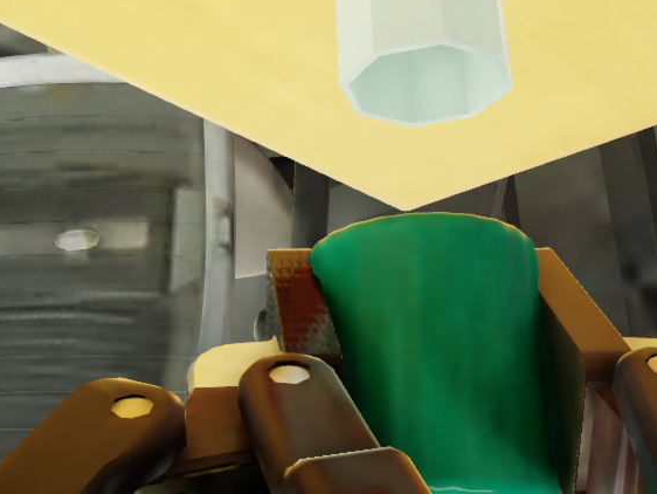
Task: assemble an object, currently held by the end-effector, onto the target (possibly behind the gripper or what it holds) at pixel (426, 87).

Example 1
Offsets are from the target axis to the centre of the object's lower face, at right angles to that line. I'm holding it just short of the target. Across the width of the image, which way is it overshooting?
To the left.
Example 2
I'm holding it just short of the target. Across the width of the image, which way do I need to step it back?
To the right.
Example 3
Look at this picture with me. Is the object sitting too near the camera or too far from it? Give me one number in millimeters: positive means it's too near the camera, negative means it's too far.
+2.4 mm
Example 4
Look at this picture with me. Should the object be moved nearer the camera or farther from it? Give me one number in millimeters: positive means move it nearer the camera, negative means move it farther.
-2.4 mm
